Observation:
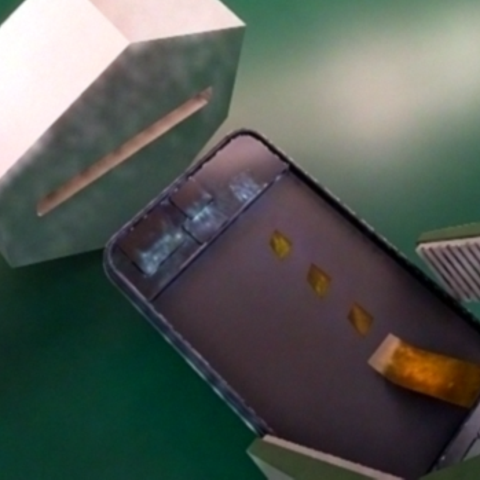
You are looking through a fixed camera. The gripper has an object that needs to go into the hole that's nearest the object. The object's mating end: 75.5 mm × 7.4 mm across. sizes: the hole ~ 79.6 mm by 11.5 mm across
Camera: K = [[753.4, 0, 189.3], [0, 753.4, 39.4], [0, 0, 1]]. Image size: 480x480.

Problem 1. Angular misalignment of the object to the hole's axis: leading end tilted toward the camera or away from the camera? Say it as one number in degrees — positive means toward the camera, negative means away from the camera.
+4
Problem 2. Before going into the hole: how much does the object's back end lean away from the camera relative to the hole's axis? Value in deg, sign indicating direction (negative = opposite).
+4
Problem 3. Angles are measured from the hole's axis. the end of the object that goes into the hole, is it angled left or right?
left
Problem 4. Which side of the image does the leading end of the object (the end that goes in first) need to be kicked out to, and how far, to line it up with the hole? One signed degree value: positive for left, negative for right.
-5°
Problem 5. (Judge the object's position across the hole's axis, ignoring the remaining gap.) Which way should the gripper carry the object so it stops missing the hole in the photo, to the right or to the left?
It should carry it to the left.
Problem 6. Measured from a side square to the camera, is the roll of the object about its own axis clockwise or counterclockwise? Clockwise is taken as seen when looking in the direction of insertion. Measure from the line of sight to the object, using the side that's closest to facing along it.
Clockwise
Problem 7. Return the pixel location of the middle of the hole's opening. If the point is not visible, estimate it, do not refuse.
[129, 148]
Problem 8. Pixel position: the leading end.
[172, 185]
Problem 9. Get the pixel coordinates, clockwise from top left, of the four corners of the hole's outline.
[35, 203], [213, 84], [210, 101], [38, 218]
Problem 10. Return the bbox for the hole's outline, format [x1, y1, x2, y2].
[35, 84, 213, 218]
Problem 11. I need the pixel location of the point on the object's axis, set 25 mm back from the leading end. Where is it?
[224, 234]
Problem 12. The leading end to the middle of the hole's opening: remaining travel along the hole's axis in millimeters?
21.9 mm
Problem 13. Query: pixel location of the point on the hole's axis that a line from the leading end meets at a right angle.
[168, 191]
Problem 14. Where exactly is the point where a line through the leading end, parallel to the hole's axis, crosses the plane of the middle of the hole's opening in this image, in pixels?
[134, 142]
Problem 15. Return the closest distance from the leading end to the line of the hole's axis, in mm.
2.9
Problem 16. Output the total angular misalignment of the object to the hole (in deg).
6
